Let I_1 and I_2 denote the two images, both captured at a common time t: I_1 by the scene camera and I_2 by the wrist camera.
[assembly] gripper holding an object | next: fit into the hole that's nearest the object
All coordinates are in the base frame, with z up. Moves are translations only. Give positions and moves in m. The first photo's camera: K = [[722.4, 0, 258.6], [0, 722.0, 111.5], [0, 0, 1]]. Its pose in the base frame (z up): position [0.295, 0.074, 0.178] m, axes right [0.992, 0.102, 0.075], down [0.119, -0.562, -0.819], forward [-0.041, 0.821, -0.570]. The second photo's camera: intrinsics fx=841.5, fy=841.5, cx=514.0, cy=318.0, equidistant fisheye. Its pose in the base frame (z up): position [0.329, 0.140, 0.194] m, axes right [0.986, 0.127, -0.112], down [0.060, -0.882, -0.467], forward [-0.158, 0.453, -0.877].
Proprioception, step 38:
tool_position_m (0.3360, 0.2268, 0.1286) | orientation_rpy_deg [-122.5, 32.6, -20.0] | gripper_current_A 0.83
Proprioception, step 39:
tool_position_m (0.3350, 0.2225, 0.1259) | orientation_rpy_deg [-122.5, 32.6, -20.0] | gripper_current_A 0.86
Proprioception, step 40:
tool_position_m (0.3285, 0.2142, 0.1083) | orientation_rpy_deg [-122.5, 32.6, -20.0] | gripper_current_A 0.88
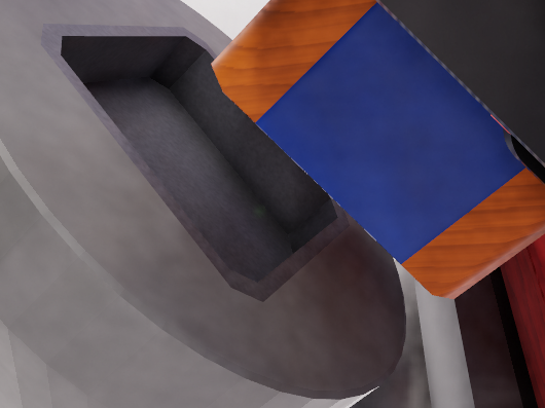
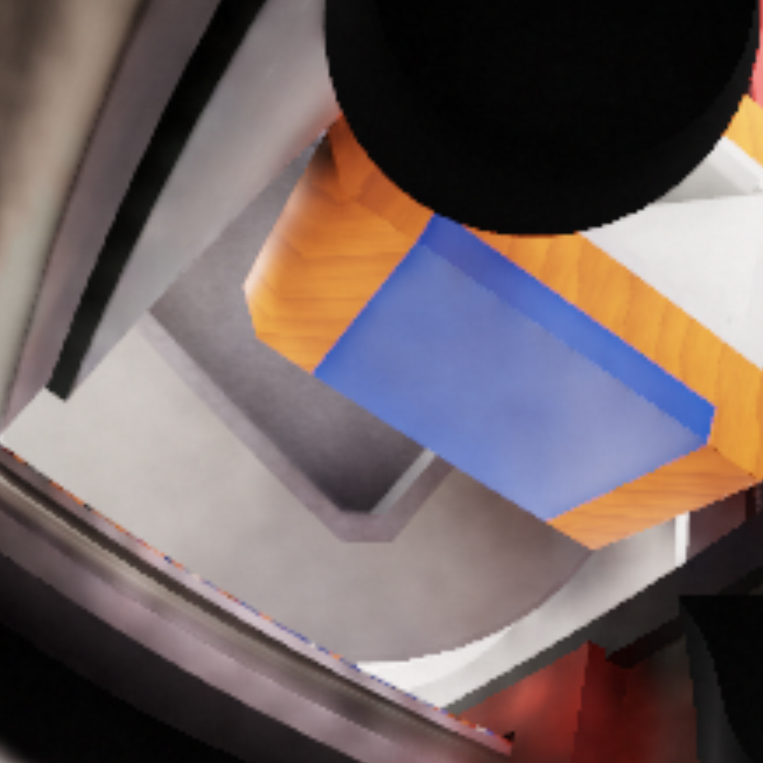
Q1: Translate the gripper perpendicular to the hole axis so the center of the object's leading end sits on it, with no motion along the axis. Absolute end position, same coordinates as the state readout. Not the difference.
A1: (0.3131, 0.2230, 0.1185)
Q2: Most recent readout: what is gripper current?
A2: 0.88 A
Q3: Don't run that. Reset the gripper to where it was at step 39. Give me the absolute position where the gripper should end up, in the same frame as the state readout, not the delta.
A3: (0.3350, 0.2225, 0.1259)
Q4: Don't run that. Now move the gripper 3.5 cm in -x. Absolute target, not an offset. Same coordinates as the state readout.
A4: (0.2935, 0.2142, 0.1083)
